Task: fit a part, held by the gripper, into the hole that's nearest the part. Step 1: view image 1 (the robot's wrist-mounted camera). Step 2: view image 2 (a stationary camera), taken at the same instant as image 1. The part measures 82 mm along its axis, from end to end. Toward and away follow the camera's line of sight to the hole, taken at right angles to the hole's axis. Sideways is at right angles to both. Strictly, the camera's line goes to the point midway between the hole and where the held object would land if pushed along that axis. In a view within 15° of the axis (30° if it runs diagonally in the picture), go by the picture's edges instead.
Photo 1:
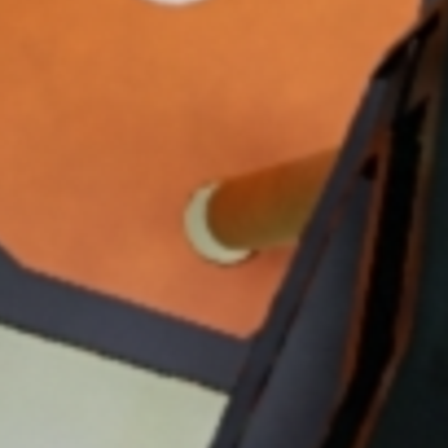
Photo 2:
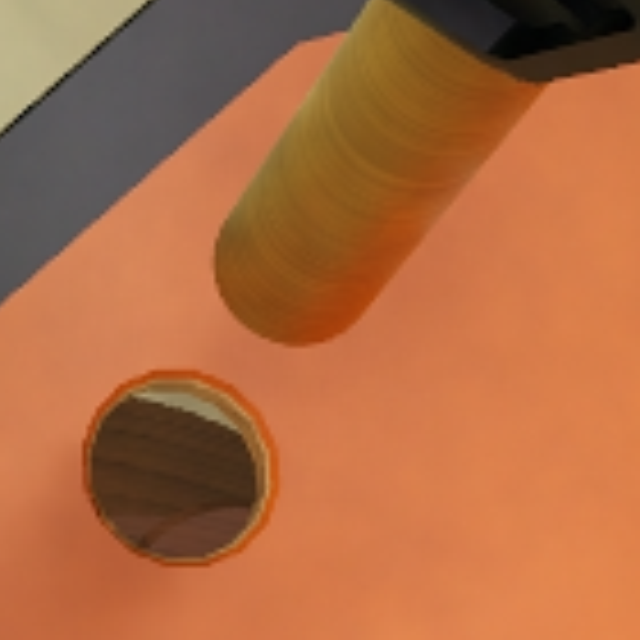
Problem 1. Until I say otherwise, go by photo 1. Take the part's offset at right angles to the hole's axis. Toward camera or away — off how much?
4.7 mm toward the camera.

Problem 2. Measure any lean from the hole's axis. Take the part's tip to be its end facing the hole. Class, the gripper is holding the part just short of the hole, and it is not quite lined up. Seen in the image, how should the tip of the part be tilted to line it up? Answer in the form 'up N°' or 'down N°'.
down 4.6°

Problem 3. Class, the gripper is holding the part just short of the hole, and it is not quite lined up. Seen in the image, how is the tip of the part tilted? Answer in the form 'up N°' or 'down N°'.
up 4.6°
